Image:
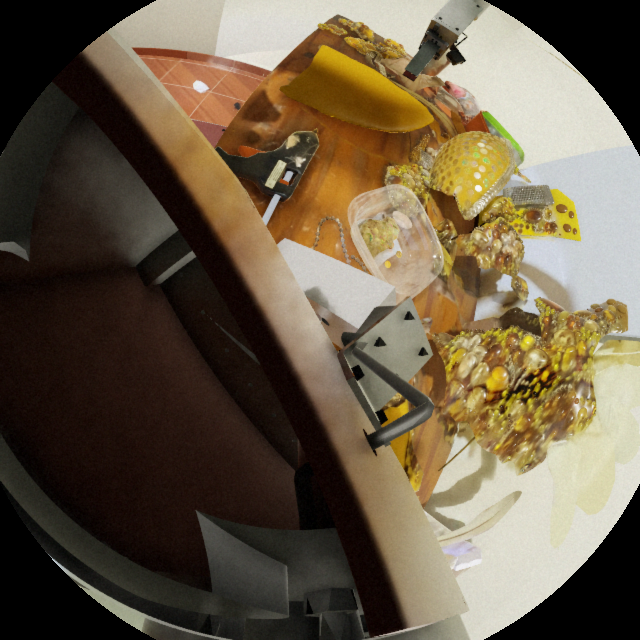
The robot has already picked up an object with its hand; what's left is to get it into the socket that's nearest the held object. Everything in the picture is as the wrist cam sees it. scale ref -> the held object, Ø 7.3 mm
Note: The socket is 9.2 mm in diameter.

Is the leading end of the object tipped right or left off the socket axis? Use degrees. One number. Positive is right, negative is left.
8.3
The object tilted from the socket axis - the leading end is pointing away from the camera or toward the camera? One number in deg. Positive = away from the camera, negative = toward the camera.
13.2
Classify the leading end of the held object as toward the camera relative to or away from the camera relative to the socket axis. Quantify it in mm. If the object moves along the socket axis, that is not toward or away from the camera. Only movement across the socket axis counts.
Unclear from this view: somewhere between 11.0 mm toward and 1.0 mm away. A closer look or another angle would help.
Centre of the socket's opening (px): x=324, y=321
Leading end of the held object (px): x=318, y=317
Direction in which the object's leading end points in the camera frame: [0.71, -0.53, 0.46]
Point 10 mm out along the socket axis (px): x=316, y=330
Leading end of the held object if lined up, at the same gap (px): x=323, y=322
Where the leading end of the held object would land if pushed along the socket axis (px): x=319, y=316
